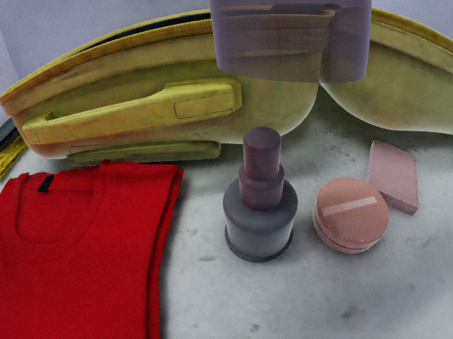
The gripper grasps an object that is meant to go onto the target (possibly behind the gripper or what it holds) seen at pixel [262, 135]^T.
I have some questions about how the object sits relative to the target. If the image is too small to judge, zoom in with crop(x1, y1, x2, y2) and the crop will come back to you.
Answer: crop(180, 0, 400, 220)
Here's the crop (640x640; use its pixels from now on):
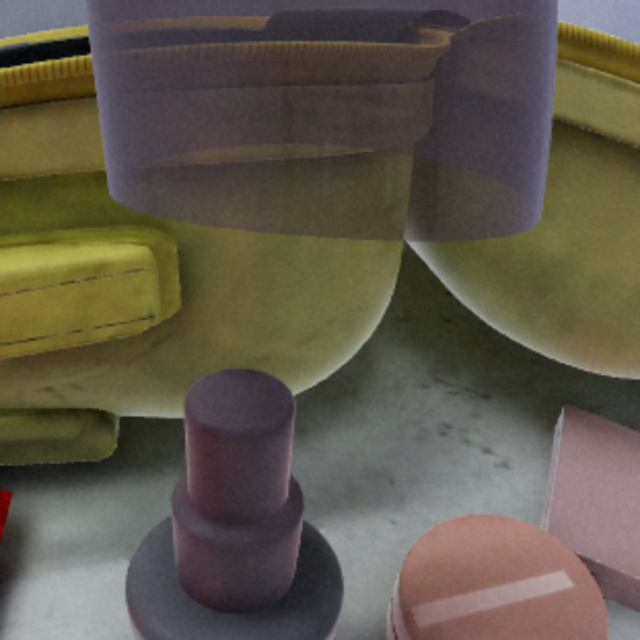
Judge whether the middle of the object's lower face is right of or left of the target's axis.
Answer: Right
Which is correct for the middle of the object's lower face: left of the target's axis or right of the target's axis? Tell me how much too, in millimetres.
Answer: Right, 10.1 mm
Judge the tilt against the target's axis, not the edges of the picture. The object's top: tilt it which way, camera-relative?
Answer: Toward the camera.
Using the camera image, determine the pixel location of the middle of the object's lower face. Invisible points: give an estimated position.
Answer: (325, 176)
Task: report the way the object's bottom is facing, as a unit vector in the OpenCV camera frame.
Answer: [0.10, 0.76, 0.65]
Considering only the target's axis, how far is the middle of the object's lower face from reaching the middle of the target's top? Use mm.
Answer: 31.2 mm
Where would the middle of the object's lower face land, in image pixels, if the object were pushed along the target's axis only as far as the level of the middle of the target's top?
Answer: (311, 391)
